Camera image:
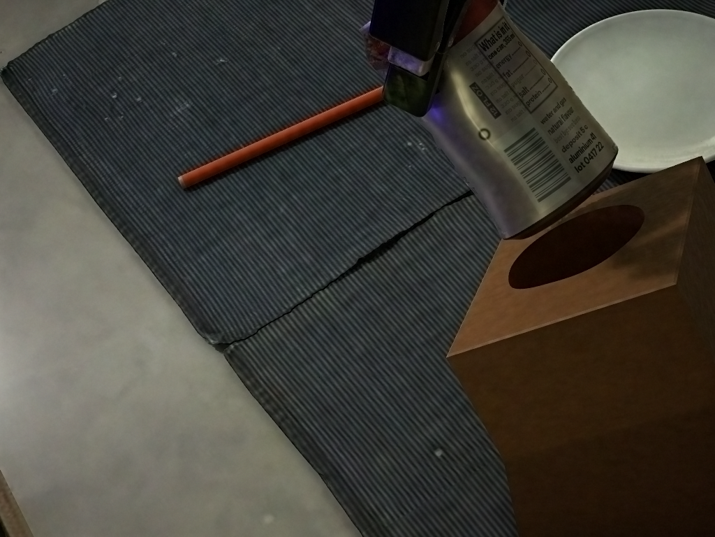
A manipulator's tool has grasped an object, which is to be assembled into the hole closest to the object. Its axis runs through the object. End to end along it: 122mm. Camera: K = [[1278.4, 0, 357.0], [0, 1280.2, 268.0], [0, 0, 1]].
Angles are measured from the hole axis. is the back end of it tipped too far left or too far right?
left
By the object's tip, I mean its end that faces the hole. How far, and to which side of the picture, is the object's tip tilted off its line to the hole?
10.9° to the right
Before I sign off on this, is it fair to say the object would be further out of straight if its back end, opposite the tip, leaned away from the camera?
Yes
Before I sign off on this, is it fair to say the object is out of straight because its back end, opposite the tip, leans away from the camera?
Yes
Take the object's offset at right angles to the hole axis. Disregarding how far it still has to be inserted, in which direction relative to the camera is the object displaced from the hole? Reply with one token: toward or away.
away
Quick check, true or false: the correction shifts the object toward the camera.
True
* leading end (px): (565, 203)
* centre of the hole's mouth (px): (573, 246)
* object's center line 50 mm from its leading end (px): (499, 119)
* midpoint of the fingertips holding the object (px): (435, 81)
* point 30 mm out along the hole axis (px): (545, 191)
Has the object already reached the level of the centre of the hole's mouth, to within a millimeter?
no
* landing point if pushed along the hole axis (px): (580, 233)
